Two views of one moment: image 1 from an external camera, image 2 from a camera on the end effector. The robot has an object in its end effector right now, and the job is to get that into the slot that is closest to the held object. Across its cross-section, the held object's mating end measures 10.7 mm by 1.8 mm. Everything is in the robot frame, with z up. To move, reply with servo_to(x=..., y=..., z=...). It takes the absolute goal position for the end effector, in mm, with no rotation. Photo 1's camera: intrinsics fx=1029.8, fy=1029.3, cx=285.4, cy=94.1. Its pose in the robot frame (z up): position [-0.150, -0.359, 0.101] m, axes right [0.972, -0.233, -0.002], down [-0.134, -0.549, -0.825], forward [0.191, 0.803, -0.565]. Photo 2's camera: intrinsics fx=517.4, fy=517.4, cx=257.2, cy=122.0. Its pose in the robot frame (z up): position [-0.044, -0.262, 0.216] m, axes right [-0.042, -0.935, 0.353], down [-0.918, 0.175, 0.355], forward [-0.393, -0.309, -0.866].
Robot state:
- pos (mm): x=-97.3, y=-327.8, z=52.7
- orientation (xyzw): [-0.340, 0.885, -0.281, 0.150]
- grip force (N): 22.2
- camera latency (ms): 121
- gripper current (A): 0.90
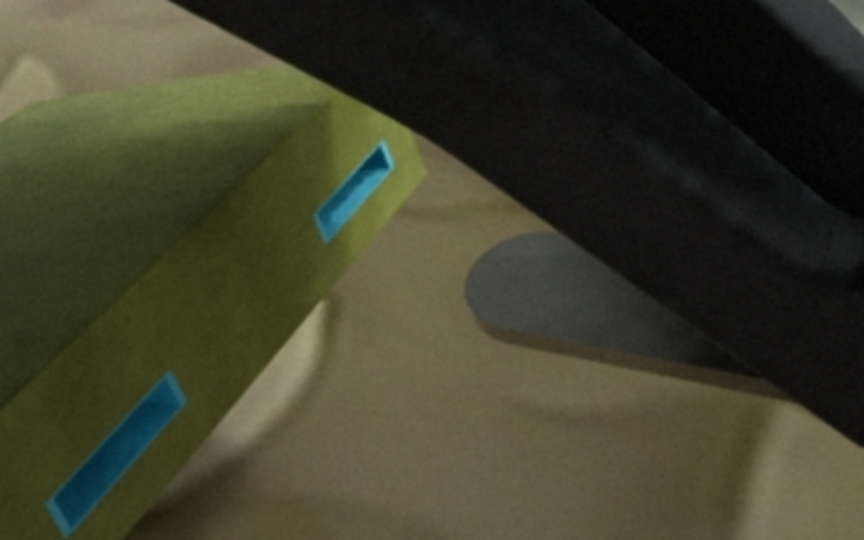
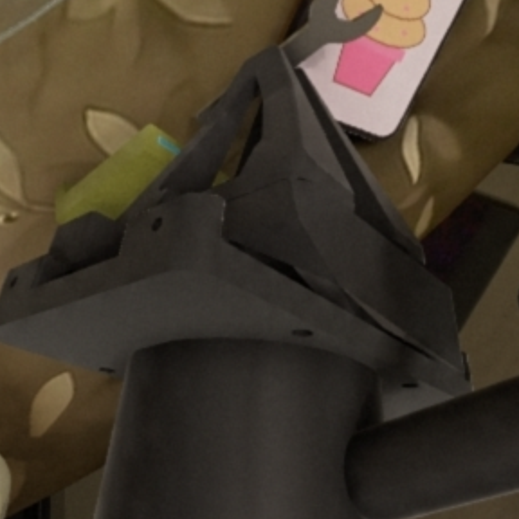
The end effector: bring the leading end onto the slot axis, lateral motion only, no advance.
servo_to(x=-96.9, y=-323.2, z=58.8)

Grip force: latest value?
22.2 N

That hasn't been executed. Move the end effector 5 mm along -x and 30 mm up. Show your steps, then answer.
Now at x=-97.3, y=-327.8, z=52.7
Move by x=-5.0, y=0.0, z=30.0
x: -97.3 - 5.0 = -102.3
y: -327.8 + 0.0 = -327.8
z: 52.7 + 30.0 = 82.7
So: servo_to(x=-102.3, y=-327.8, z=82.7)
